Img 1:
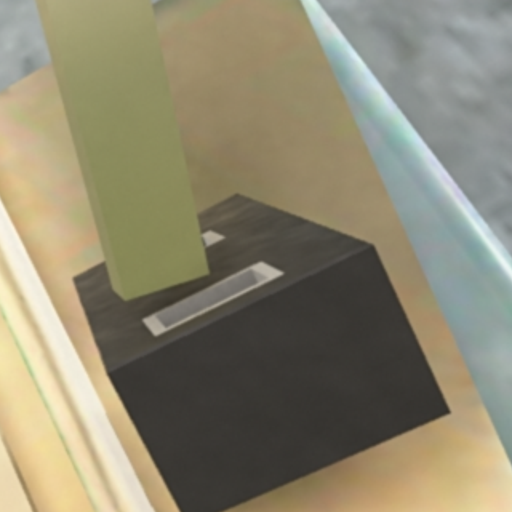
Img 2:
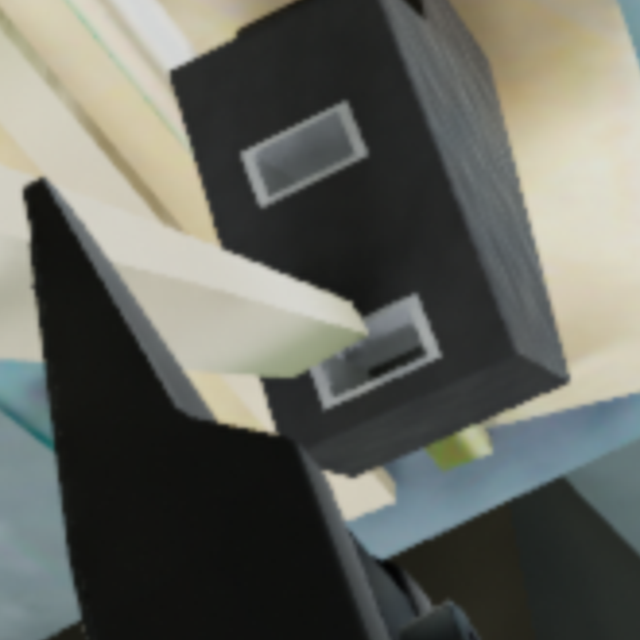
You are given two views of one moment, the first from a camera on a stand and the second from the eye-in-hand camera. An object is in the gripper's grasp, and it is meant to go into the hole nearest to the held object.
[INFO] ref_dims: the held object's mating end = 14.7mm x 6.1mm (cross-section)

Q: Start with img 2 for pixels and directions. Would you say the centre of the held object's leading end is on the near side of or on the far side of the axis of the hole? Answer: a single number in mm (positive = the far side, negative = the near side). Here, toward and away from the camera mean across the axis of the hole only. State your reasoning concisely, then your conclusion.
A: Img 2: leading end at [321, 340], hole at [370, 351]
Img 1: leading end at [160, 284], hole at [209, 297]
Let g be the gap along the axis, d the offset away from img 2's camera, and s the offset downward in img 2
s ≈ 1.5 mm
In img 2 it looks 7.9 mm out along the axis: 0.41 g + 0.91 d - 0.01 s = 7.9
In img 1 it looks 5.5 mm out along the axis: 0.96 g + 0.18 d - 0.23 s = 5.5
Solving: g = 4.9 mm, d = 6.5 mm
Final answer: 6.5
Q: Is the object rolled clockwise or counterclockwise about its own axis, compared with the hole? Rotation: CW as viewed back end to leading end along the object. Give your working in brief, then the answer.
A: Across its leading end, its midline runs from [313, 323] to [330, 357]
Matched to the hole, that would run from [315, 322] to [328, 358]
So it's rolled about 7° counterclockwise
Final answer: counterclockwise
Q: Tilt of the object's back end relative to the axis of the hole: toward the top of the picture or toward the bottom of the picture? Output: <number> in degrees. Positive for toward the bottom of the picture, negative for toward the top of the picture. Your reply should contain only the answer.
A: 2
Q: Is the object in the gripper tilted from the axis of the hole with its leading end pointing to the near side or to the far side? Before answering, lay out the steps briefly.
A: Leading end at [321, 340]
50 mm back along its center line: [264, 327]
If it were straight, that would be at [175, 276]
The difference has a component of 94.0 px to the near side
At about 6.43 px/mm, that's 94.0 / 6.43 = 14.6 mm
Its back end leans asin(14.6 / 50) = 17° that way, so its leading end points to the far side
Final answer: far side
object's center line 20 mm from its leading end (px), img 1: [134, 174]
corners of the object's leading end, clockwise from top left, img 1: [113, 292], [195, 263], [209, 275], [124, 305]
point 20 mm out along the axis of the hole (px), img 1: [155, 190]
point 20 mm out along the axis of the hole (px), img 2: [320, 329]
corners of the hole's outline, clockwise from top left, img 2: [314, 347], [408, 303], [427, 355], [331, 399]
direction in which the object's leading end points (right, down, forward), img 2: [0.16, 0.27, 0.95]
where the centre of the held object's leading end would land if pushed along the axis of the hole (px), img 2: [333, 345]
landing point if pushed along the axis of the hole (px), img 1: [173, 308]
